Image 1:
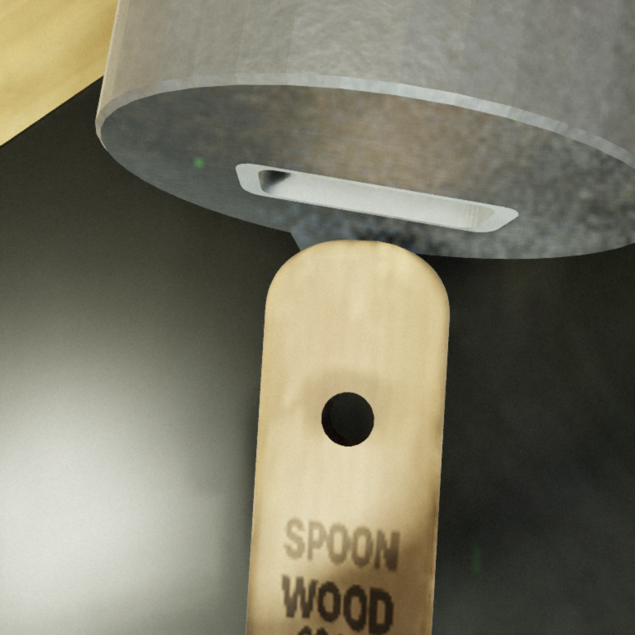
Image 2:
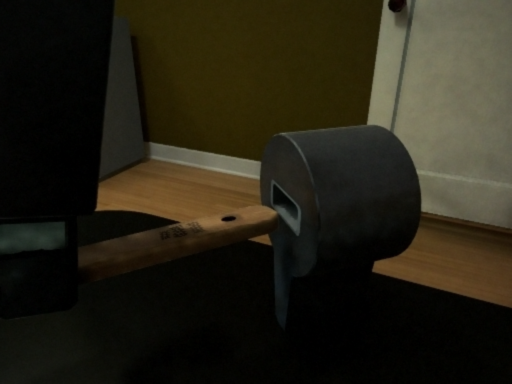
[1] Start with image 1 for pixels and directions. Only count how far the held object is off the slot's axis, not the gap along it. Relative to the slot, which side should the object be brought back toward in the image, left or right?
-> Right

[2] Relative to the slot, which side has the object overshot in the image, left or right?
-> Left

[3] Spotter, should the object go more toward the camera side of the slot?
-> Yes

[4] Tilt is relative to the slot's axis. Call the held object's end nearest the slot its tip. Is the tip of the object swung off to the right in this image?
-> No.
